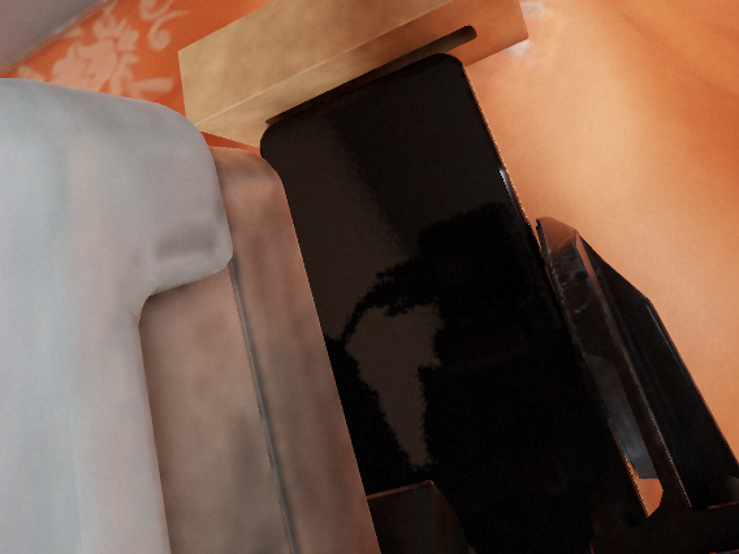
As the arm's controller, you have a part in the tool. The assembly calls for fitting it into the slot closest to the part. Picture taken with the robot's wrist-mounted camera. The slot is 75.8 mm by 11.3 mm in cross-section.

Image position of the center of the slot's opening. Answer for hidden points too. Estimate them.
(368, 80)
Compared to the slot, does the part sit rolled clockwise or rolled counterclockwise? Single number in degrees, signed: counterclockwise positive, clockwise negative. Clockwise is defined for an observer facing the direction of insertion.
-1
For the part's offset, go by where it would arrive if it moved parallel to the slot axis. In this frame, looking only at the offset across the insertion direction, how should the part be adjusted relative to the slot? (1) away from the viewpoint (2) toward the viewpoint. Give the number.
2
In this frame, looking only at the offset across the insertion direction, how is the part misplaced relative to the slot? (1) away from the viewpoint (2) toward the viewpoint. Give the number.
1
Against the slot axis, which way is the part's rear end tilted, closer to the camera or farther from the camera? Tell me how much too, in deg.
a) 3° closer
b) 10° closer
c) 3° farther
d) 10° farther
c
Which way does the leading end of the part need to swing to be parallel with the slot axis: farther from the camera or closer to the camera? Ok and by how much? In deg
3° farther
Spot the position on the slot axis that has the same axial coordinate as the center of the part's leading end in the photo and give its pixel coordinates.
(369, 83)
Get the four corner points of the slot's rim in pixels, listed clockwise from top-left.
(261, 122), (471, 23), (478, 36), (280, 128)
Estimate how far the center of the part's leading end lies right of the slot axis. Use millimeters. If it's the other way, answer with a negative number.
-6
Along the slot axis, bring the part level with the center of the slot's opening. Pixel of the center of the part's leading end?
(352, 87)
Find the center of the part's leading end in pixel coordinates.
(353, 91)
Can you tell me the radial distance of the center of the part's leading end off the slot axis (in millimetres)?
6
